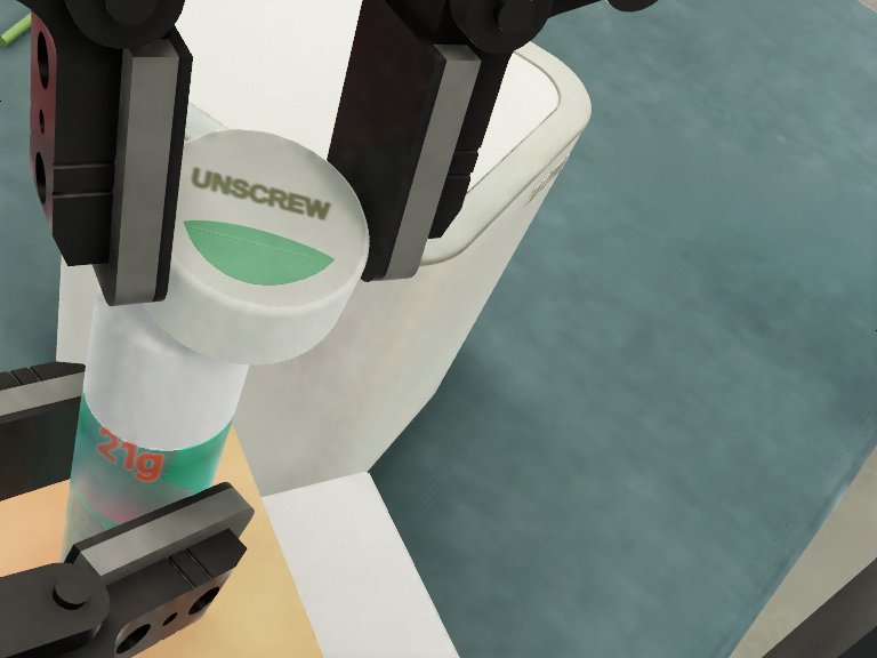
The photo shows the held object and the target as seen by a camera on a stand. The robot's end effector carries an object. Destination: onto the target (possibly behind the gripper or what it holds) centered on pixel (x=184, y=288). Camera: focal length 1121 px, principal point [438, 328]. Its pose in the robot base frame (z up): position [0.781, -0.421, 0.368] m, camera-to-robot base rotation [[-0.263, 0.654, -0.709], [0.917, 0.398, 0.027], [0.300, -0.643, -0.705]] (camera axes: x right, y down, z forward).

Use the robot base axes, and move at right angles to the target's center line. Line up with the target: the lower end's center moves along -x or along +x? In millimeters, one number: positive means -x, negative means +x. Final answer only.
-3.1
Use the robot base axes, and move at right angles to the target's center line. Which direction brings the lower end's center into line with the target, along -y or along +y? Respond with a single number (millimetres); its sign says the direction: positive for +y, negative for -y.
-6.6
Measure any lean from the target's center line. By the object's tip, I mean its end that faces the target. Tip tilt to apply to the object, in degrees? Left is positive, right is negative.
-5°
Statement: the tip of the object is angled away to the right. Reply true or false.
false
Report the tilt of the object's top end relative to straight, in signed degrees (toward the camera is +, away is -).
+9°
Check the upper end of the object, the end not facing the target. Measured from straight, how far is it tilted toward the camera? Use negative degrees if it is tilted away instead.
9°
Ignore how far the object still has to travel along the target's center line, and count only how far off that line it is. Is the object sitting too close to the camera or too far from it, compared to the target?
Too far
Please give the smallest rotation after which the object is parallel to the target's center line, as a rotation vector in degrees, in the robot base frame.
[7, -8, 0]
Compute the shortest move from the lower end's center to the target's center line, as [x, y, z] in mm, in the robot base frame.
[3.1, -6.6, 0.0]
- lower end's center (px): [240, 270]
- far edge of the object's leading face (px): [259, 188]
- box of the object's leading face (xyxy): [128, 182, 343, 366]
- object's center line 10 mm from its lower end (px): [256, 231]
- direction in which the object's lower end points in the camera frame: [-0.37, 0.50, 0.78]
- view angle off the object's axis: 36°
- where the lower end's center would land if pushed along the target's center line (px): [234, 293]
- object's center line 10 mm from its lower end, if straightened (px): [252, 221]
